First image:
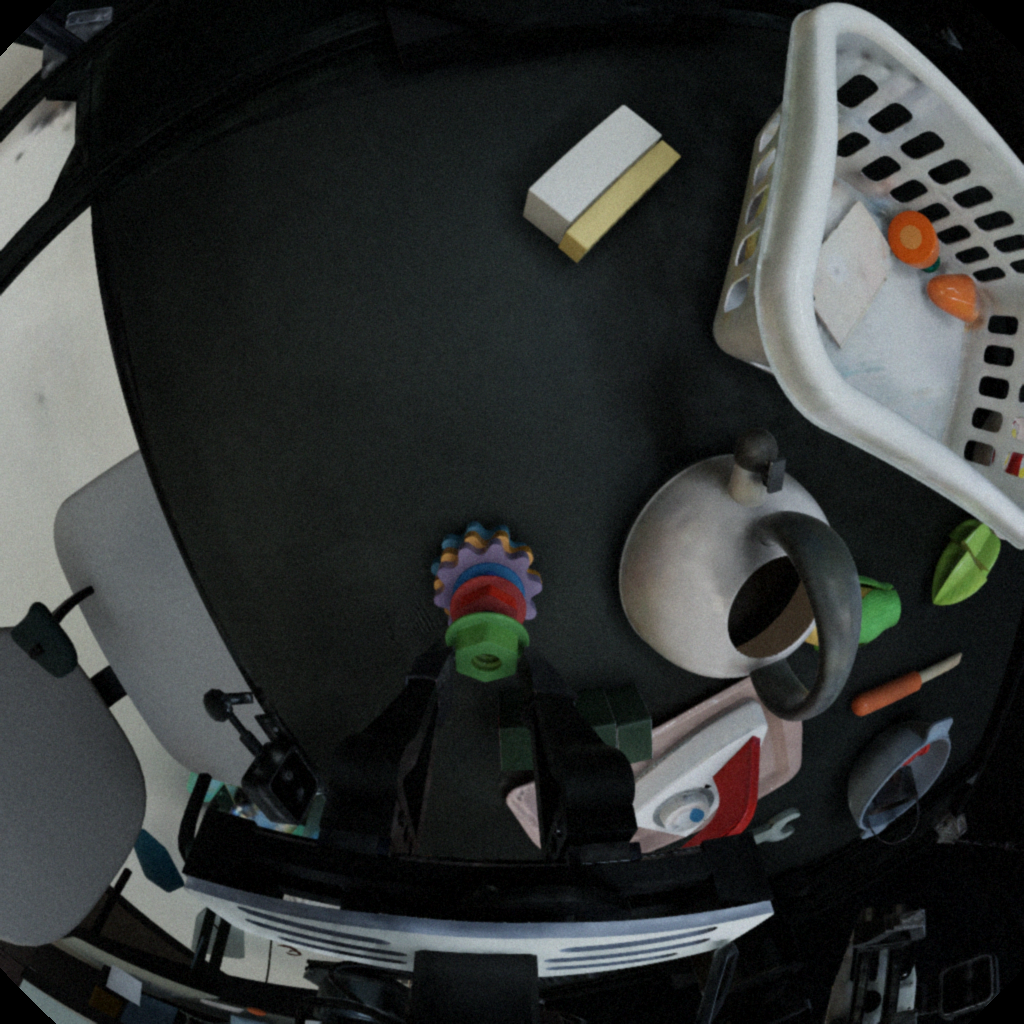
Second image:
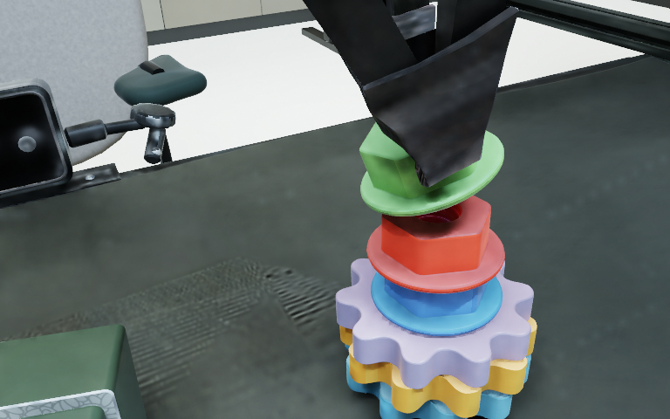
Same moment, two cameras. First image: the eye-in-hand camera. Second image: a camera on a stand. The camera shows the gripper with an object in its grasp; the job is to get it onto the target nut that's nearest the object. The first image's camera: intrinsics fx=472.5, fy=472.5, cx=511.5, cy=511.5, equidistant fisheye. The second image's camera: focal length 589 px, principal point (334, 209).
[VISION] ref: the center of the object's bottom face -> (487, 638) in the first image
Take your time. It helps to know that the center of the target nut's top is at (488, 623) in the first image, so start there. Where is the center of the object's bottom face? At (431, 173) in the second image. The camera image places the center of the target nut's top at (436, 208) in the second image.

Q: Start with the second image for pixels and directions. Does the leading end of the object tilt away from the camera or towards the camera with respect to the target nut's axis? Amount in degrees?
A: away, 4°
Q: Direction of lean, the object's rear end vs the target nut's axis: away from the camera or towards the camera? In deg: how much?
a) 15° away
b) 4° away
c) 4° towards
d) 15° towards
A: c
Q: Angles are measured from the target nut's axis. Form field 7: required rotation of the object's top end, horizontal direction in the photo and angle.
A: Right, 20°
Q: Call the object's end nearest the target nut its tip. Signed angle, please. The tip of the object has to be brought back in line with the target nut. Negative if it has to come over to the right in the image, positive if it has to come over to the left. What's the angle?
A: 20°
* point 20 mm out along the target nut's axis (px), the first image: (488, 647)
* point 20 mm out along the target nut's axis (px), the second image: (441, 133)
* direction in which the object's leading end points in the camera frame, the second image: [0.37, 0.79, 0.49]
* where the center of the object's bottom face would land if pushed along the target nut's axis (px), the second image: (429, 208)
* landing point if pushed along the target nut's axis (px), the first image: (487, 626)
